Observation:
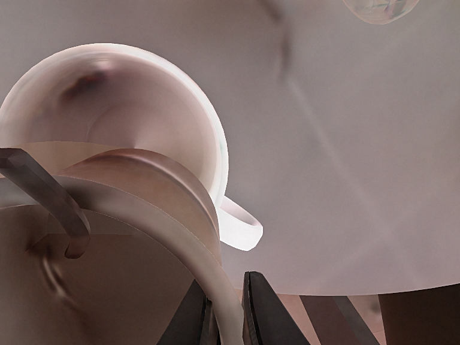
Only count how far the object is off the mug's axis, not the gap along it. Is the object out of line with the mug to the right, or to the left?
right
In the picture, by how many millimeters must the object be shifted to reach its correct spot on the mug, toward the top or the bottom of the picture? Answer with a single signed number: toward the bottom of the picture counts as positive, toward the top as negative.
-26.1 mm
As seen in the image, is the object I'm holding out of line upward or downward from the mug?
downward
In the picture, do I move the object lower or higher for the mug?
Move it higher in the picture.
